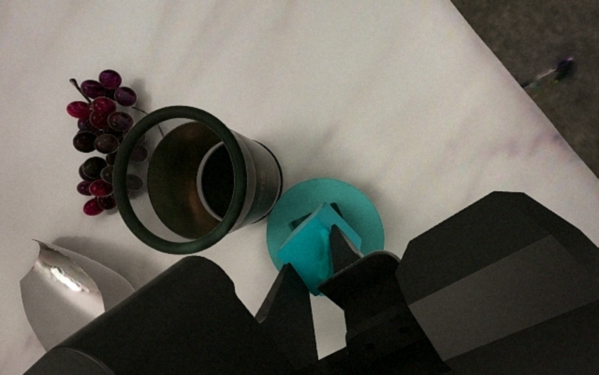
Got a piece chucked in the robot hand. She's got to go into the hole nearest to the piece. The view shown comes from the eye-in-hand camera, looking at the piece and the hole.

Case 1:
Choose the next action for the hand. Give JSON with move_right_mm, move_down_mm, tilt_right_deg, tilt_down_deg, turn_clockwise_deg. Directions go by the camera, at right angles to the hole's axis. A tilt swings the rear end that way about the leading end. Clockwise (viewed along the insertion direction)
{"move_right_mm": -3.4, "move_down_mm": 3.0, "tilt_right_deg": 7, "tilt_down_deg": -8, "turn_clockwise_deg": 18}
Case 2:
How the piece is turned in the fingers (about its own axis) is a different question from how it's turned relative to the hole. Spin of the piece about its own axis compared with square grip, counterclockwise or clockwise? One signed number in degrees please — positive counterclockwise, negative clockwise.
6
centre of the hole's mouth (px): (322, 237)
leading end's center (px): (325, 236)
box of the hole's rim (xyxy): [287, 201, 359, 272]
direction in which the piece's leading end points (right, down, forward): [0.30, -0.15, 0.94]
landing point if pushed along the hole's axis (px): (326, 233)
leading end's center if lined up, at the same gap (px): (321, 239)
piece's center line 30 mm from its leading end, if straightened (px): (321, 245)
